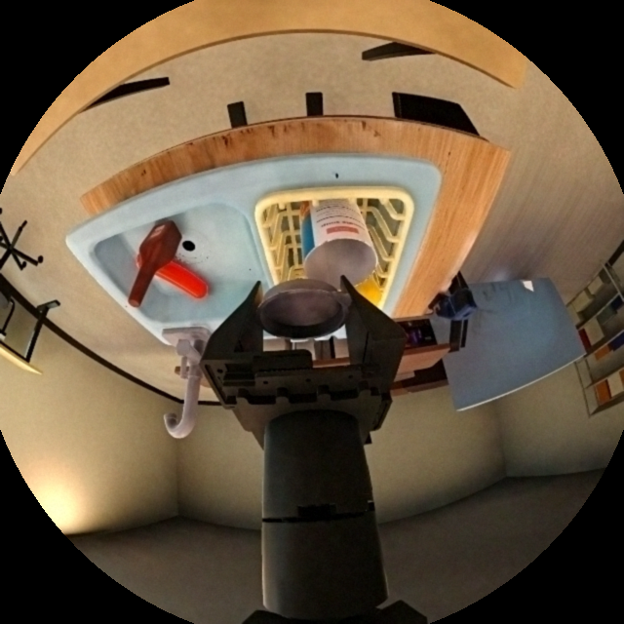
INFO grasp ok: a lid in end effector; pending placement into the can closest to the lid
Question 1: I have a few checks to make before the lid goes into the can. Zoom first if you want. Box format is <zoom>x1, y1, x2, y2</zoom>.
<zoom>210, 140, 430, 360</zoom>
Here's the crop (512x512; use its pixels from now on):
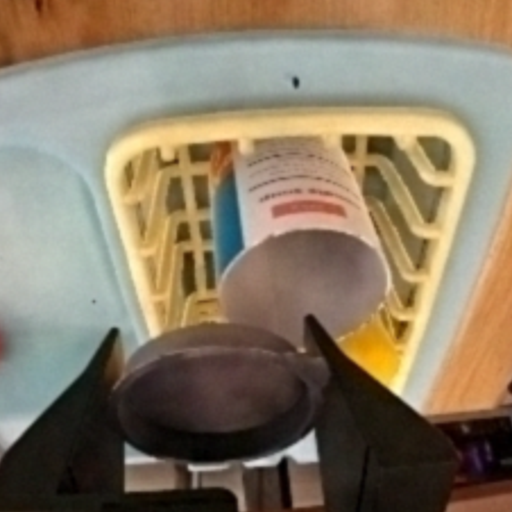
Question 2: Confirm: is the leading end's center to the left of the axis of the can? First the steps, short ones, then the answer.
Leading end at [214, 385], can at [305, 294]
Gap along the axis ≈ 33.3 mm
Pushed straight in, it lands at [211, 307]
Its miss has a component of 95.0 px to the left
Scale that way ≈ 2.84 px/mm
Offset = 95.0 / 2.84 = 33.5 mm
=> Yes
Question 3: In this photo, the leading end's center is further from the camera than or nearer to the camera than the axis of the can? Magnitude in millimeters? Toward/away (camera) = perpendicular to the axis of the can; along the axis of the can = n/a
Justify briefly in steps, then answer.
Leading end at [214, 385], can at [305, 294]
Gap along the axis ≈ 33.3 mm
Pushed straight in, it lands at [211, 307]
Its miss has a component of 1.3 px further from the camera
Scale that way ≈ 1.95 px/mm
Offset = 1.3 / 1.95 = 0.7 mm
=> Further, 0.7 mm
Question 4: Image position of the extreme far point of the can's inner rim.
[306, 347]
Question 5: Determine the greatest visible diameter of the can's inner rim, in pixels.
169 px
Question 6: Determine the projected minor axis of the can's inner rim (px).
117 px
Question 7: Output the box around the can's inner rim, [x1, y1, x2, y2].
[220, 228, 387, 347]
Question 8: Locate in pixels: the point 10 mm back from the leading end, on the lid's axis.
[216, 411]
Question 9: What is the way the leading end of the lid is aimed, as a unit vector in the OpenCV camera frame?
[-0.06, -0.83, 0.55]
